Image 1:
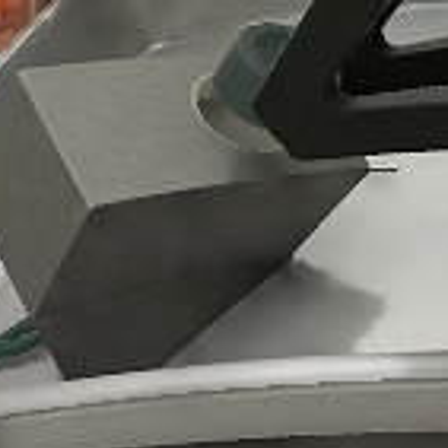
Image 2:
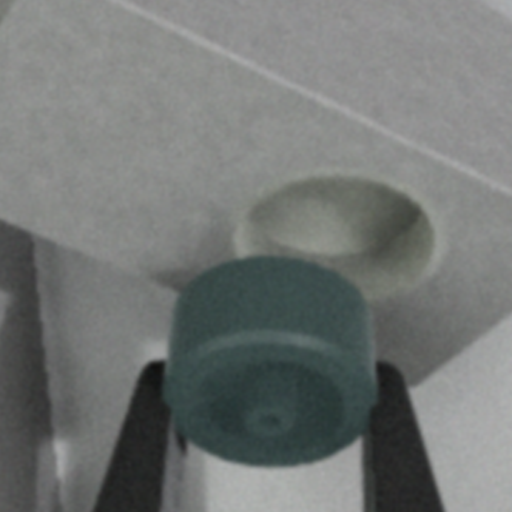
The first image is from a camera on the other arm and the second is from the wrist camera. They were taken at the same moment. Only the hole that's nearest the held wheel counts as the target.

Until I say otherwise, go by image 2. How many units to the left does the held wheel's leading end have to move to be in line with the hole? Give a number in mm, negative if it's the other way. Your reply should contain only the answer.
-6.6
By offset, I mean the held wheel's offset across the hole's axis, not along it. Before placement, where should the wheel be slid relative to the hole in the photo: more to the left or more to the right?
It should be slid more to the right.
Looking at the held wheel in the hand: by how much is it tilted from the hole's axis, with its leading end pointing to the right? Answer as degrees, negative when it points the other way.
-1
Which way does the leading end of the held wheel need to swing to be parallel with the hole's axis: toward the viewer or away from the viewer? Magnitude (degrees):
4 deg toward
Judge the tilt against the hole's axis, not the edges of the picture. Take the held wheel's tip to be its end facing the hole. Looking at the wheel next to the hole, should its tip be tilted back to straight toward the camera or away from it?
Its tip should be tilted back toward the camera.
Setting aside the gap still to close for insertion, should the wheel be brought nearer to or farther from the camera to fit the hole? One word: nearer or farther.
nearer
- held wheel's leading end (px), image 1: (263, 97)
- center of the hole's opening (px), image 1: (246, 111)
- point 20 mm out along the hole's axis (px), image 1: (302, 42)
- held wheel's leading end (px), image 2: (271, 320)
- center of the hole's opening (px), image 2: (333, 243)
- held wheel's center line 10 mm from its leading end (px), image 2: (269, 399)
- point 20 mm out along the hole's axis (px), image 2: (336, 403)
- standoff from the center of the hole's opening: 9.4 mm
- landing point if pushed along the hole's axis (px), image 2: (273, 250)
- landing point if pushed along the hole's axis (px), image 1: (238, 130)
